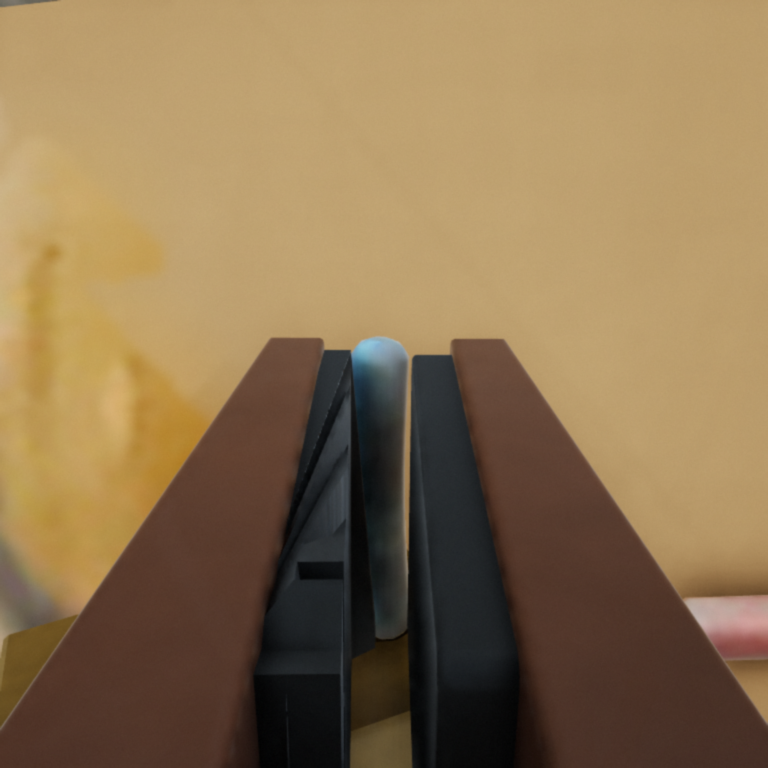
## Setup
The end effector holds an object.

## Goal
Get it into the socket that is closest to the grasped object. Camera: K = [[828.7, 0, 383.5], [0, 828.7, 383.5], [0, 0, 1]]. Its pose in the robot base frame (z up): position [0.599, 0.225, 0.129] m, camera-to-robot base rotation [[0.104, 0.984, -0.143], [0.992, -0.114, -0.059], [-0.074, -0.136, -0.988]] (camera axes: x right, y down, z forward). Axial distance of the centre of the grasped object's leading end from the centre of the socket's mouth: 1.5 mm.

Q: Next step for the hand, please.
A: Tilt the object's back end 6° left, pivoting on its leading end. Move the object 2.9 mm farther from the camera. Then push it straight in.
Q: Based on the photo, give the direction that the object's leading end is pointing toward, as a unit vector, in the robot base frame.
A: [0.82, -0.11, -0.56]
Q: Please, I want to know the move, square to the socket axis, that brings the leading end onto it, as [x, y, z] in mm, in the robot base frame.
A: [-1.6, -0.2, -2.4]
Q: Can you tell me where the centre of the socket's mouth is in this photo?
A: (387, 621)
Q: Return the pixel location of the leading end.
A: (386, 629)
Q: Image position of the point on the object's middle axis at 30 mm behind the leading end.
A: (379, 343)
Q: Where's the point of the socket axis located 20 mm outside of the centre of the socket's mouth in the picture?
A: (359, 448)
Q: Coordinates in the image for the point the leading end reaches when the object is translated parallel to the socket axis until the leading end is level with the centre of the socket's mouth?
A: (388, 641)
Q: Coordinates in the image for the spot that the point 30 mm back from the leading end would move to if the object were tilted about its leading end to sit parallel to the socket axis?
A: (340, 342)
